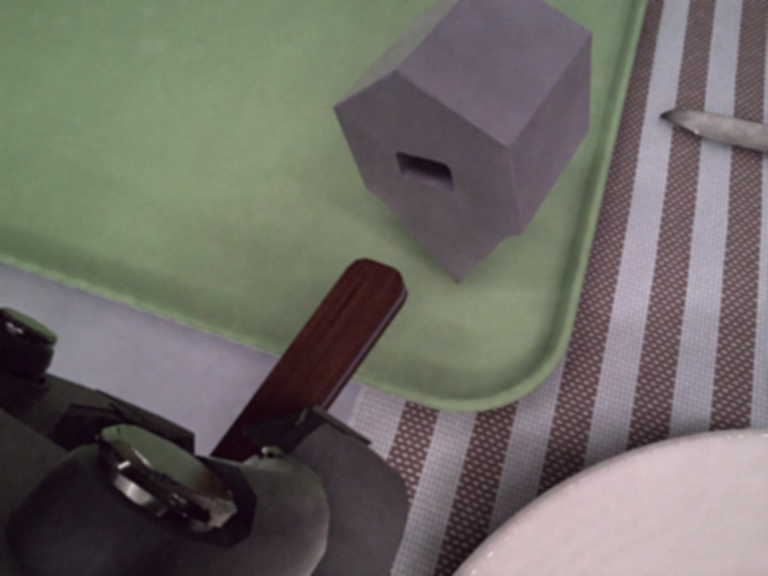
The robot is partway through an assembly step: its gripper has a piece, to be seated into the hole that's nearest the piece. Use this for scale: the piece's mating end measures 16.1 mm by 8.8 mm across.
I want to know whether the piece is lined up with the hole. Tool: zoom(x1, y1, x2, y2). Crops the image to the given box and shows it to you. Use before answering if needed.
zoom(210, 90, 620, 500)
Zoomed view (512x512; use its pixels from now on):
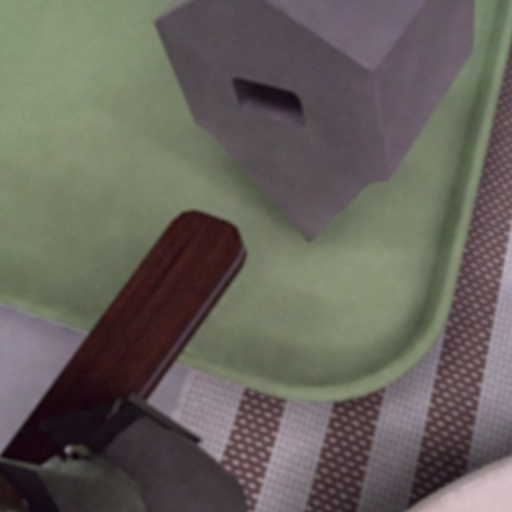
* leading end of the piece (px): [219, 225]
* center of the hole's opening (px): [268, 101]
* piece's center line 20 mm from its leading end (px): [162, 305]
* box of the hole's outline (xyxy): [232, 77, 305, 126]
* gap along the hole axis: 29.6 mm
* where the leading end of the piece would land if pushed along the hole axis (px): [296, 123]
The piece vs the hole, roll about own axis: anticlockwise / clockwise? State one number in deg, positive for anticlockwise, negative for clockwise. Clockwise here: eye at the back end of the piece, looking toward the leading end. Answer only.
0
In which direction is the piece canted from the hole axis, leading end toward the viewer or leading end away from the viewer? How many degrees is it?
away, 1°
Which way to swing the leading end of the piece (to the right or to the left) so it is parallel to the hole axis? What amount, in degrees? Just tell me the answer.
right, 1°
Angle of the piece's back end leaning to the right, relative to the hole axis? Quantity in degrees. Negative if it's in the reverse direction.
1
